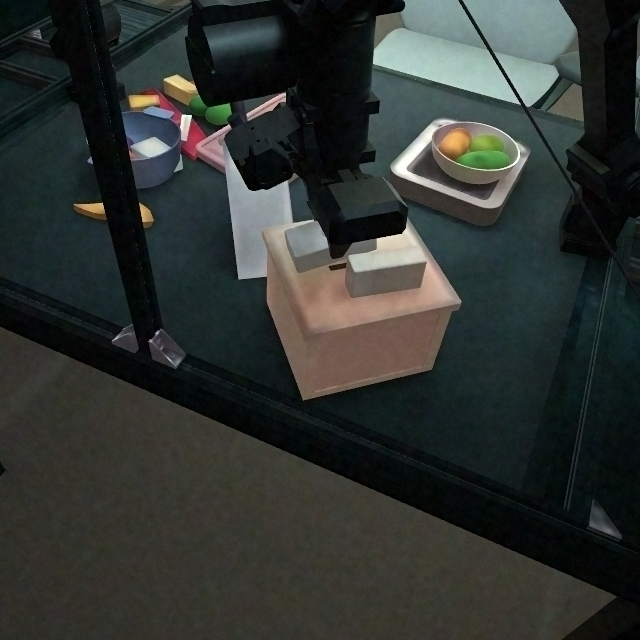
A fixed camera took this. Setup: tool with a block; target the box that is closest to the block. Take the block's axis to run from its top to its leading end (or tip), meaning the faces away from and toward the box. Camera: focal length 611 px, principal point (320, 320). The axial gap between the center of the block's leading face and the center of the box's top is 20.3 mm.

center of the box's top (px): (357, 262)
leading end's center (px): (331, 248)
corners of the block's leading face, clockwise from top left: (286, 246), (363, 223), (378, 250), (298, 274)
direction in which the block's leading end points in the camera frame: [0.10, 0.61, 0.78]
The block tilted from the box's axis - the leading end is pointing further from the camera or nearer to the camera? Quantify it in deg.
further, 5 degrees
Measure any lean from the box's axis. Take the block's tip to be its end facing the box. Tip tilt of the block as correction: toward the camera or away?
As correction, the tip should be tilted 5° toward the camera.
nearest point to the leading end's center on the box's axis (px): (360, 247)
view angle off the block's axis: 45 degrees
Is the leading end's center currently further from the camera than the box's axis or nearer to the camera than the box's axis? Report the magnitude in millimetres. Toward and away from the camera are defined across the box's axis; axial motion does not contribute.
nearer, 6.5 mm
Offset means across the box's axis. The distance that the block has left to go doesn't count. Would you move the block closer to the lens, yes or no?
No
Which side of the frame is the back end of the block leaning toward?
Left
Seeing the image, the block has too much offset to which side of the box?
The left
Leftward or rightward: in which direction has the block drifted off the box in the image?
Leftward
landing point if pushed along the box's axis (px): (329, 264)
